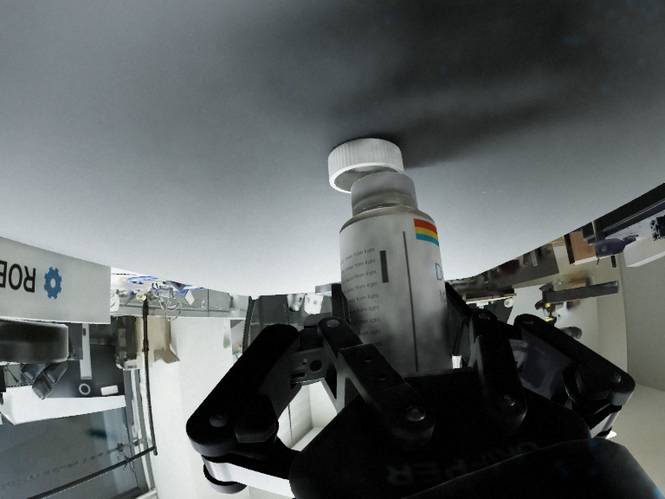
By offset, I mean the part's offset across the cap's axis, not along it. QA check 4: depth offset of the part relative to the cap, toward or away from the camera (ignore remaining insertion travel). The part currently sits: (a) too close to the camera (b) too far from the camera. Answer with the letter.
b

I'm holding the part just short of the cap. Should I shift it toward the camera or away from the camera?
I should shift it toward the camera.

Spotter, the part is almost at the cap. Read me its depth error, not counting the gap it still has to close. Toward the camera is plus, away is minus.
-7 mm

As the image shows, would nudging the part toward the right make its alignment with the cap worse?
Yes

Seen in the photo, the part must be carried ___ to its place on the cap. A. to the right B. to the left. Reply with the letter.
B

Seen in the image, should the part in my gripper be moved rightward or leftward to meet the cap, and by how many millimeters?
Leftward, 8 mm

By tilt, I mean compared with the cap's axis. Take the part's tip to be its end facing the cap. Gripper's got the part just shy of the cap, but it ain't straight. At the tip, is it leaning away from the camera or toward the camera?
Away

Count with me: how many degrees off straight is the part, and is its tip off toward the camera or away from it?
7.1 degrees, away from the camera.

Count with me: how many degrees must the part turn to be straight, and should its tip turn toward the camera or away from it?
7.1 degrees, toward the camera.
